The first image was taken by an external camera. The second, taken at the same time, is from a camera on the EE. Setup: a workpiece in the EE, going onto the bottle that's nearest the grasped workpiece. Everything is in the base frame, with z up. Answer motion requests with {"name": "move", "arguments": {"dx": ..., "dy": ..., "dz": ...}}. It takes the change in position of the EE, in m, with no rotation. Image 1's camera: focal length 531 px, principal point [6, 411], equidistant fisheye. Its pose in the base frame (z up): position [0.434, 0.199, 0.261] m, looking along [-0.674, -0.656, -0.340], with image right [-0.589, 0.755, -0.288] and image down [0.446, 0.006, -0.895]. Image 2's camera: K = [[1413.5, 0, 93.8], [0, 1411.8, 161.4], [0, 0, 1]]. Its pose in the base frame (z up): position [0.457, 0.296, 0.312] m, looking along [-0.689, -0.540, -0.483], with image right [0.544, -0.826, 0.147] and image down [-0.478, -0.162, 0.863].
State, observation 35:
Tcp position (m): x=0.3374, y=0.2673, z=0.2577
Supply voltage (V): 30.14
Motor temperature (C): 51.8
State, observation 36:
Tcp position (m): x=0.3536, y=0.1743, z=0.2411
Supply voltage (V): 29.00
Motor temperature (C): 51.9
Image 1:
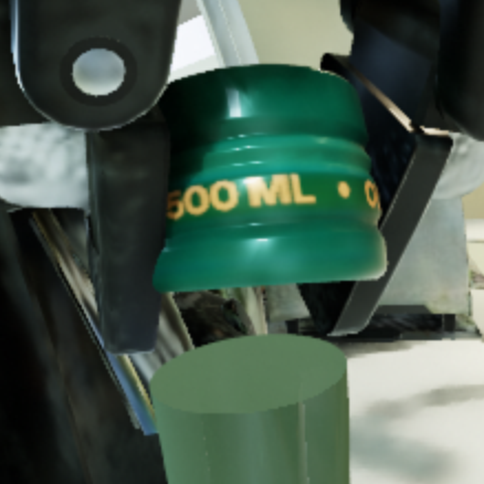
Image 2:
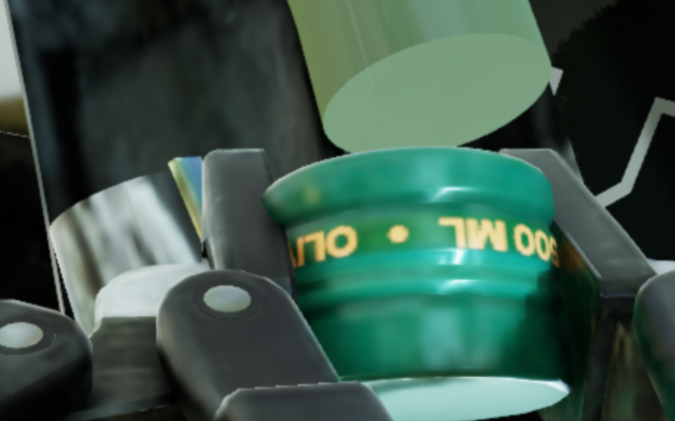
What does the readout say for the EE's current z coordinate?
0.2411
